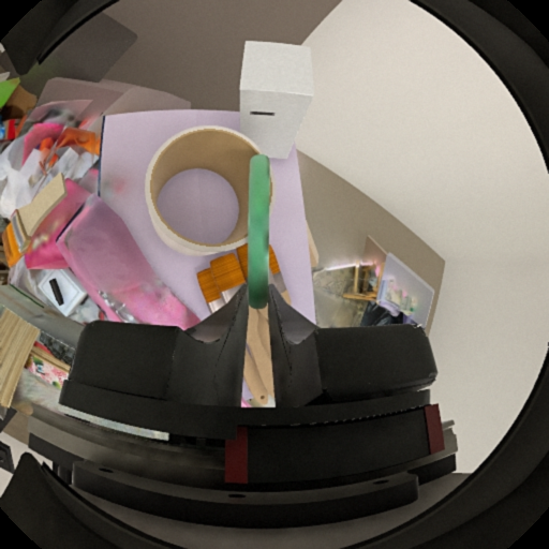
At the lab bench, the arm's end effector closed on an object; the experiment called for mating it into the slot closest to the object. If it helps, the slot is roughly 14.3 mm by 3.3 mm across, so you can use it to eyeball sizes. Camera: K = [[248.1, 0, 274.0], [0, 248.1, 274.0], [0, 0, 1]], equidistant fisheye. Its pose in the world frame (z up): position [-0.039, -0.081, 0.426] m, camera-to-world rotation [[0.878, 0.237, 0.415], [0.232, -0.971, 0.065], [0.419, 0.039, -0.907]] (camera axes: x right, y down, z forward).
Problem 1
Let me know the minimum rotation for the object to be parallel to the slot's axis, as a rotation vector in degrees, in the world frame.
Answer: [-1, 0, -1]
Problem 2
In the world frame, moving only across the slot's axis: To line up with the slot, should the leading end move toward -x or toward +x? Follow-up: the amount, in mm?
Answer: 0.4 mm +x
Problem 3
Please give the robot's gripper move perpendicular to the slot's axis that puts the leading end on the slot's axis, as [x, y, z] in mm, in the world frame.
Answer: [0.4, 0.1, 0.0]
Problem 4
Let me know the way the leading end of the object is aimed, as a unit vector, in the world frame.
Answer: [-0.25, 0.97, 0.02]
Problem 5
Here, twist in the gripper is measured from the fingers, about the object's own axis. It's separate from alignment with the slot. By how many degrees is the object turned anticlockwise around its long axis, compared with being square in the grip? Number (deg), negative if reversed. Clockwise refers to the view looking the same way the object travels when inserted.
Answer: 9
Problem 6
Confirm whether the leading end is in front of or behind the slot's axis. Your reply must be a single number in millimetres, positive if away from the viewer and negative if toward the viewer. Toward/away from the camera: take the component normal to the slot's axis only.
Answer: -0.1
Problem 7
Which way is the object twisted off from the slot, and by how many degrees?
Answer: Counterclockwise, 14°
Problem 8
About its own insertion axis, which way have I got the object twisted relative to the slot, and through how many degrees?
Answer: Counterclockwise, through 14 degrees.
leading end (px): (260, 155)
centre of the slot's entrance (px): (262, 113)
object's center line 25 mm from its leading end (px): (259, 190)
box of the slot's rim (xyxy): [252, 111, 272, 115]
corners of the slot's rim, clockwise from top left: (252, 111), (272, 112), (272, 115), (252, 114)
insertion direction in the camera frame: [0.02, -1.00, -0.04]
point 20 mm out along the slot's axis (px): (261, 136)
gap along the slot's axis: 34.3 mm
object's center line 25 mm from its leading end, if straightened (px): (258, 190)
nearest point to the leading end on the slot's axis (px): (260, 155)
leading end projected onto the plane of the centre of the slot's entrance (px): (261, 113)
